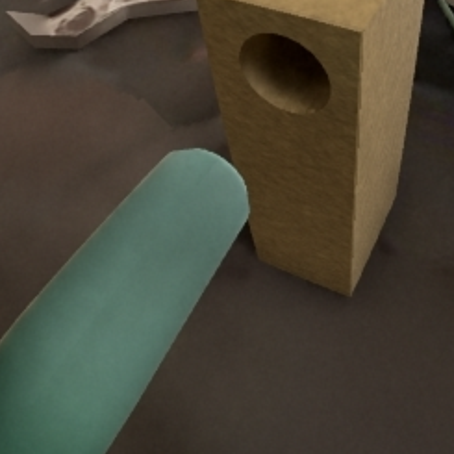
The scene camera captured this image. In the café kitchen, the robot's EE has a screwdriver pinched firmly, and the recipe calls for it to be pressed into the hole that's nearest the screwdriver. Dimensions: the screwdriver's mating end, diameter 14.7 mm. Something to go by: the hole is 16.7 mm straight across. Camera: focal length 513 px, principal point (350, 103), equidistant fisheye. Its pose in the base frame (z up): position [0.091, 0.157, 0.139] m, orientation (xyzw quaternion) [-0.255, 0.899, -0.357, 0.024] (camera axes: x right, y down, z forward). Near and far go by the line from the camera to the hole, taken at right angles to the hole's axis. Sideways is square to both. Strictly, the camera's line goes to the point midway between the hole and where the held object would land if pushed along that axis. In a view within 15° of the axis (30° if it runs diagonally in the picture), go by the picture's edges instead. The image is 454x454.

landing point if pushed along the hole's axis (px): (285, 79)
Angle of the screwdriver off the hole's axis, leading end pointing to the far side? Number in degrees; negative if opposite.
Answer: +7
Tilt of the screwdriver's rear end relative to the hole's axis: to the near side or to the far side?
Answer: near side
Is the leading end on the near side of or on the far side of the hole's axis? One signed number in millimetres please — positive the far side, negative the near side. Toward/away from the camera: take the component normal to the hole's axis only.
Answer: +0.6
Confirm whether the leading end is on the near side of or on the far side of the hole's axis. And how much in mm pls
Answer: far side, 0.6 mm
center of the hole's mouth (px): (283, 75)
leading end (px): (217, 173)
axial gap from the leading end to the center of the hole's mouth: 20.6 mm
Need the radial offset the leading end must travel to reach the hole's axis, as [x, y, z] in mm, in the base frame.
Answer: [0.3, 0.0, 0.8]
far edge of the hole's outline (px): (265, 100)
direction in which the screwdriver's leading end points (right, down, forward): [0.36, -0.58, 0.74]
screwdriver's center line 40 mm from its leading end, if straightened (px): (52, 420)
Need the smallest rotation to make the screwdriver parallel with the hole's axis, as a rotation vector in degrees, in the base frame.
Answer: [-7, -1, -1]
